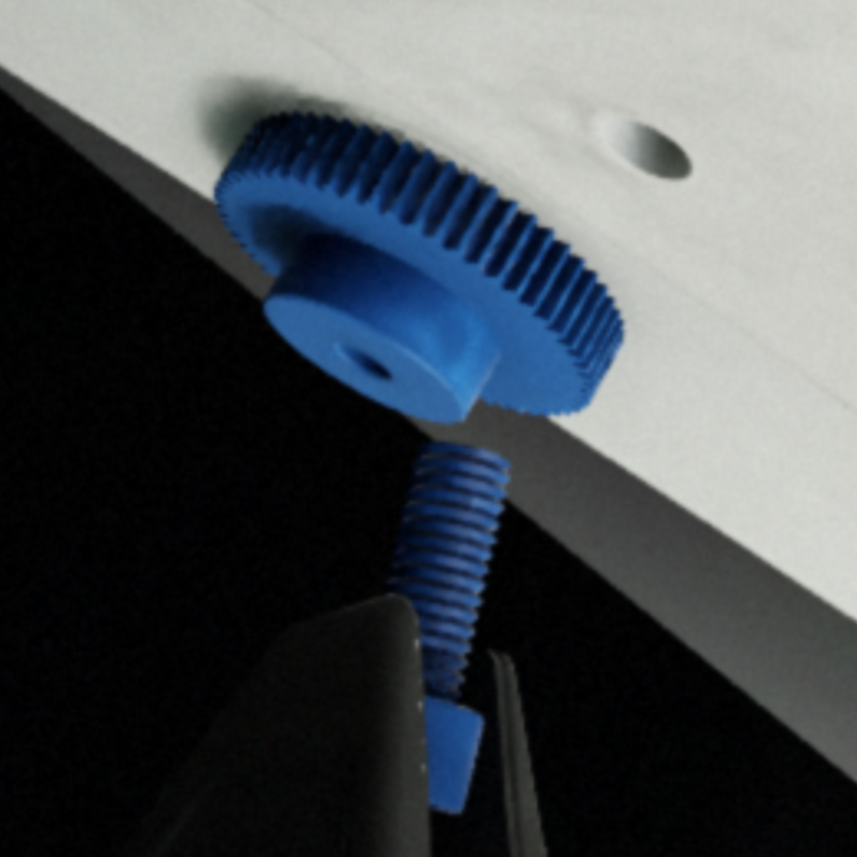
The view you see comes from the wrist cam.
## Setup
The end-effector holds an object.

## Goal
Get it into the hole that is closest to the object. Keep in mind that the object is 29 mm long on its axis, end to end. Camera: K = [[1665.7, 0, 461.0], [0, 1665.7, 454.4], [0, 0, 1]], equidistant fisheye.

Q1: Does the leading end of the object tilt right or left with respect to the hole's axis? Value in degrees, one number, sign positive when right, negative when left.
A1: -15
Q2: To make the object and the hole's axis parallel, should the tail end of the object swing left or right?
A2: left
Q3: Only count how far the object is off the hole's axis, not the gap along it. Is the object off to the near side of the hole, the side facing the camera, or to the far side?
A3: near
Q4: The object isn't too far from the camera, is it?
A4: No, it isn't.
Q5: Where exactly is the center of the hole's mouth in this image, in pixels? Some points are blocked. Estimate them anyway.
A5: (646, 150)
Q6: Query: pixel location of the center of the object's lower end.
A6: (464, 456)
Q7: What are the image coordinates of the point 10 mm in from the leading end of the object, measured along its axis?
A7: (437, 573)
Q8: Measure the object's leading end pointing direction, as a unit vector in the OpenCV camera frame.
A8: [0.23, -0.95, 0.23]
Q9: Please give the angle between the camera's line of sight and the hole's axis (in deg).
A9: 64
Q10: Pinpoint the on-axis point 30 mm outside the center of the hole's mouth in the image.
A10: (492, 426)
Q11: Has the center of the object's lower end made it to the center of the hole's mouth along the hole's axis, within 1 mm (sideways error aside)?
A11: no
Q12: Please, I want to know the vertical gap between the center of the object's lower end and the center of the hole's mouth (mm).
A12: 34.6
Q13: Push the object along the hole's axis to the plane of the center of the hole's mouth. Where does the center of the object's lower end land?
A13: (650, 125)
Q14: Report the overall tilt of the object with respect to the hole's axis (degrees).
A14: 15
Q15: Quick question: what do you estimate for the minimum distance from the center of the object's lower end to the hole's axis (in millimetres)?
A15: 4.9
